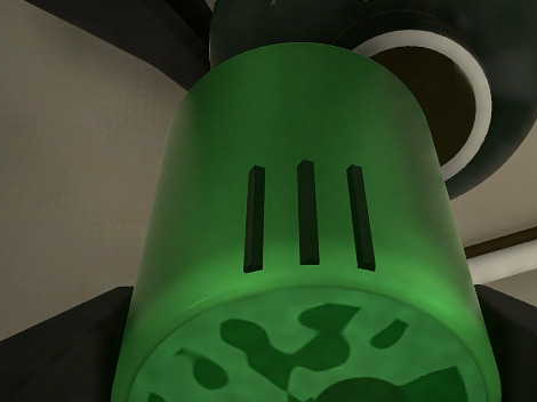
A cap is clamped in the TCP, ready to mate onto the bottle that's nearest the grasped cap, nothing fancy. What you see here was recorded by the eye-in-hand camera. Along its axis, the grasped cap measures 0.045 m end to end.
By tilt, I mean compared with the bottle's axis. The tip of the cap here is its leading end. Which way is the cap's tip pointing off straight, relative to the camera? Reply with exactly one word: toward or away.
toward
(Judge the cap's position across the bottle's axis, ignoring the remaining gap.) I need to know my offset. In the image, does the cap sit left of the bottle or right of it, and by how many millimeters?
Left of it, 16.2 mm
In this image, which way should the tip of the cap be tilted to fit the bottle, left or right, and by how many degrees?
Left, 2 degrees
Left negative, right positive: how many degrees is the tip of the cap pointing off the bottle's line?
2°
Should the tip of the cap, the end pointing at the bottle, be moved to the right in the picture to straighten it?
No
